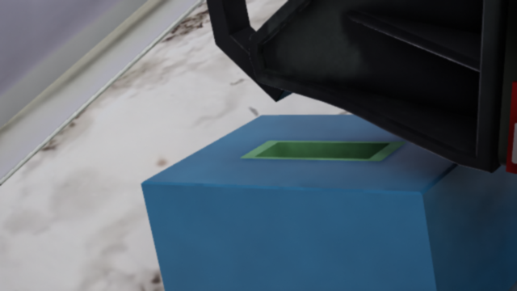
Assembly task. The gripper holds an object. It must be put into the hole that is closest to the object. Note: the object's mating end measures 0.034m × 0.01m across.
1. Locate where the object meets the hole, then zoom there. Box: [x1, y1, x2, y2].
[227, 0, 517, 290]
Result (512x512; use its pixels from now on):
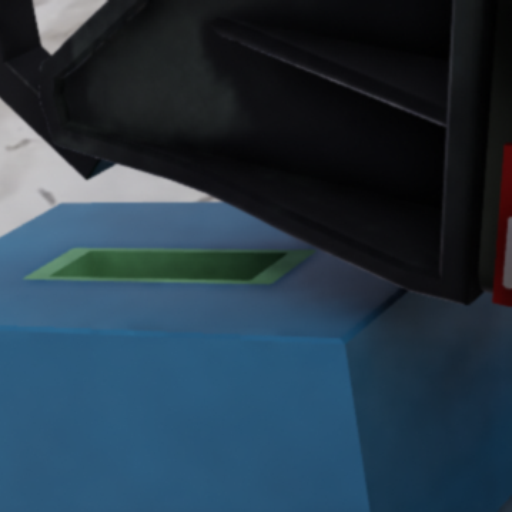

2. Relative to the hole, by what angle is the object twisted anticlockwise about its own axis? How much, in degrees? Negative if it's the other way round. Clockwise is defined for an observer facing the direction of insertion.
-2
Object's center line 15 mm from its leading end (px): (85, 77)
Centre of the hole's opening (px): (166, 264)
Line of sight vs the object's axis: 76°
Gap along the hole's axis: 15 mm
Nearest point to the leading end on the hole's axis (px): (149, 170)
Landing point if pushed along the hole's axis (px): (120, 262)

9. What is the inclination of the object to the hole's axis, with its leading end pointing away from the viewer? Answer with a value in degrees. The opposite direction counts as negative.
1
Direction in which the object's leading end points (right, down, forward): [0.19, 0.94, 0.29]
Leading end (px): (103, 170)

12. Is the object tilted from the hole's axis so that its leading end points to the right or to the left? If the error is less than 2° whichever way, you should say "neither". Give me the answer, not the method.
neither

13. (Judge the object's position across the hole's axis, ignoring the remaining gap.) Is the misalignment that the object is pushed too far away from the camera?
Yes

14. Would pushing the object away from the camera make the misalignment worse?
Yes
